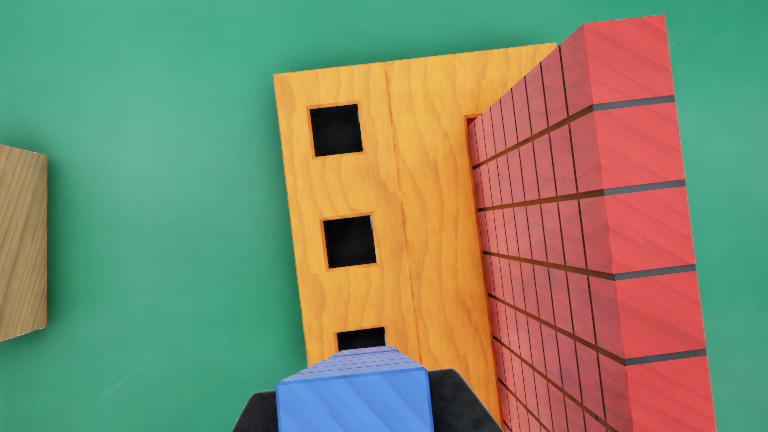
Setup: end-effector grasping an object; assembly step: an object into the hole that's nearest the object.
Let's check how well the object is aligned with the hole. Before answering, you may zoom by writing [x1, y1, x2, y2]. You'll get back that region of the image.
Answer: [270, 232, 470, 432]
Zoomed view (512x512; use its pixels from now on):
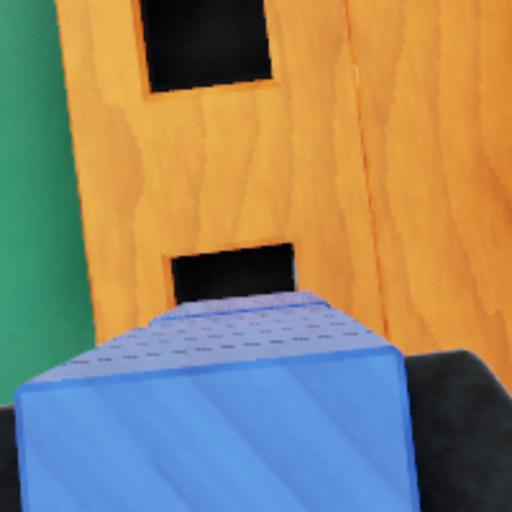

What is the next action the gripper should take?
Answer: Tilt the object's rear end 8.1 degrees toward the bottom of the picture, pivoting on its leading end. Move the object 0.11 cm left. Then slide it straight in.

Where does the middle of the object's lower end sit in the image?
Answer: (253, 362)

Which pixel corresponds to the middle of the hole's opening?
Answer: (239, 312)

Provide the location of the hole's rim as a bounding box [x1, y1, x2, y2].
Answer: [165, 239, 312, 386]

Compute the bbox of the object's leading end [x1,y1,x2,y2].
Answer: [181, 289, 324, 436]

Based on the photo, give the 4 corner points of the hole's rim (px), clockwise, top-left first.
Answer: (165, 255), (296, 239), (312, 370), (181, 386)

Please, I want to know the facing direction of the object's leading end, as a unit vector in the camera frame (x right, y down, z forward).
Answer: [-0.01, 0.16, 0.99]

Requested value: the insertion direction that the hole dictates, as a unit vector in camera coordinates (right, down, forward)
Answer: [-0.04, 0.02, 1.00]

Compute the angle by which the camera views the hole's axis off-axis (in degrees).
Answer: 9.6 degrees

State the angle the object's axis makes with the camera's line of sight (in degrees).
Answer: 2.9 degrees

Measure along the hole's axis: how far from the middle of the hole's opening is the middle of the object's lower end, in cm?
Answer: Unclear from nearly end-on: probably 2.50 to 5.00 cm. A look from the side would settle it.

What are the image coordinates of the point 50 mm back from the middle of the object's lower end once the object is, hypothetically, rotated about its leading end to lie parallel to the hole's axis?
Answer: (264, 482)

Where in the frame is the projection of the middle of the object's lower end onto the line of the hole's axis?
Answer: (242, 364)

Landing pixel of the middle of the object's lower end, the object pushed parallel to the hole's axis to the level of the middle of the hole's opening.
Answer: (248, 311)
